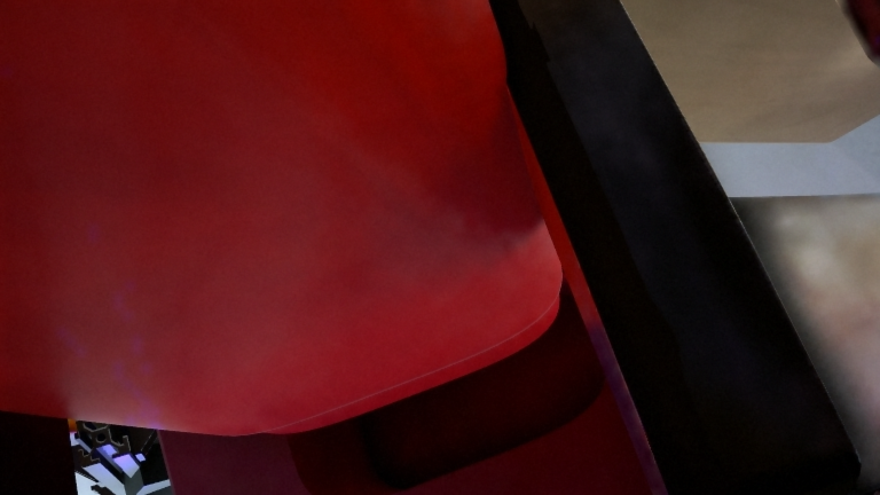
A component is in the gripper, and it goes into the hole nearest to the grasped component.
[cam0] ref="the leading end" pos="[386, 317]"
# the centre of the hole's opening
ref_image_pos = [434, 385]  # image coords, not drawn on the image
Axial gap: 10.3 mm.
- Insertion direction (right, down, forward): [0.28, 0.19, 0.94]
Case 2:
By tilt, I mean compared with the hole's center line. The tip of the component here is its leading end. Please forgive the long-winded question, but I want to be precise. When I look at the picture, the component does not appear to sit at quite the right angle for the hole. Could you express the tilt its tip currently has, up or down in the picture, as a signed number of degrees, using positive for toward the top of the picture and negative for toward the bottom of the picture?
-4°
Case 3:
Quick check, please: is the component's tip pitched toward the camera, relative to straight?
No
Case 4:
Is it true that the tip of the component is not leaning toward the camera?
Yes
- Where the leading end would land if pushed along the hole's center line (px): [413, 327]
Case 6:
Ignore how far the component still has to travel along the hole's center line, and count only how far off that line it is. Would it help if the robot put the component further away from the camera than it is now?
No
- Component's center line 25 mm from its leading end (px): [329, 274]
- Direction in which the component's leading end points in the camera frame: [0.16, 0.23, 0.96]
